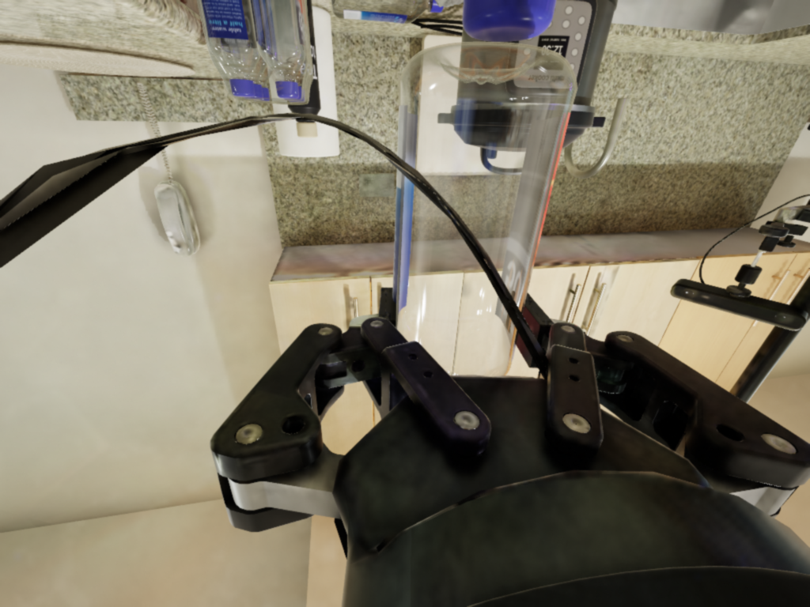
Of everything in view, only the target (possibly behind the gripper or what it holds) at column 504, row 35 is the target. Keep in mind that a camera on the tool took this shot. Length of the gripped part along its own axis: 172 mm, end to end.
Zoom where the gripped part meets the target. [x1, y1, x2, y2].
[340, 0, 680, 340]
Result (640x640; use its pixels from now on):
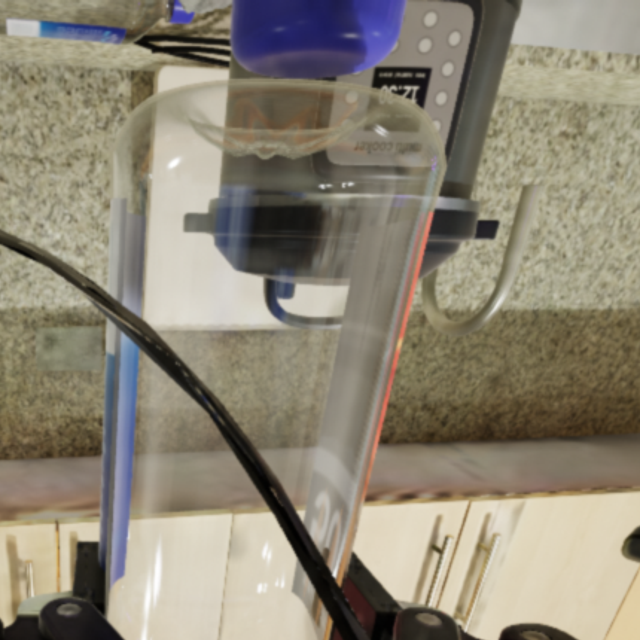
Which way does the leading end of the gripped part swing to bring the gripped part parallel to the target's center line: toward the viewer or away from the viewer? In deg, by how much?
toward, 3 deg
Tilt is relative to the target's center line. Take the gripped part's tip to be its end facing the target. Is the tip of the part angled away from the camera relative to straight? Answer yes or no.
yes
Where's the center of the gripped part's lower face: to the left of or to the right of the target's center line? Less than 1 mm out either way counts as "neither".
left
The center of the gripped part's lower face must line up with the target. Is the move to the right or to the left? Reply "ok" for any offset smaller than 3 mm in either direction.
right
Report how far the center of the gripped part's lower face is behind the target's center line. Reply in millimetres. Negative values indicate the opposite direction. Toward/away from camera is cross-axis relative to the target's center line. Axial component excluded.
+1
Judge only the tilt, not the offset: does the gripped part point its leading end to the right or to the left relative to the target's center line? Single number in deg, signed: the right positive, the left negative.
+1
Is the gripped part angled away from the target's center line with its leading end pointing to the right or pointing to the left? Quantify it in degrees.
right, 1 deg
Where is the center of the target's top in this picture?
(309, 66)
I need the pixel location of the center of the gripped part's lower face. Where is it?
(273, 108)
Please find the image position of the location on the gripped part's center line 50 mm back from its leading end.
(239, 372)
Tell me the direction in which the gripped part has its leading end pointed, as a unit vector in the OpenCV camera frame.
[0.05, -0.89, -0.45]
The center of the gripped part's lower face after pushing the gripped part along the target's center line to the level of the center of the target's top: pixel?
(278, 67)
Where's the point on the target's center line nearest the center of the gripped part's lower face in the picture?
(303, 108)
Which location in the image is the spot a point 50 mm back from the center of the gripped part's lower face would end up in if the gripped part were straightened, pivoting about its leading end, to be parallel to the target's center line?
(243, 370)
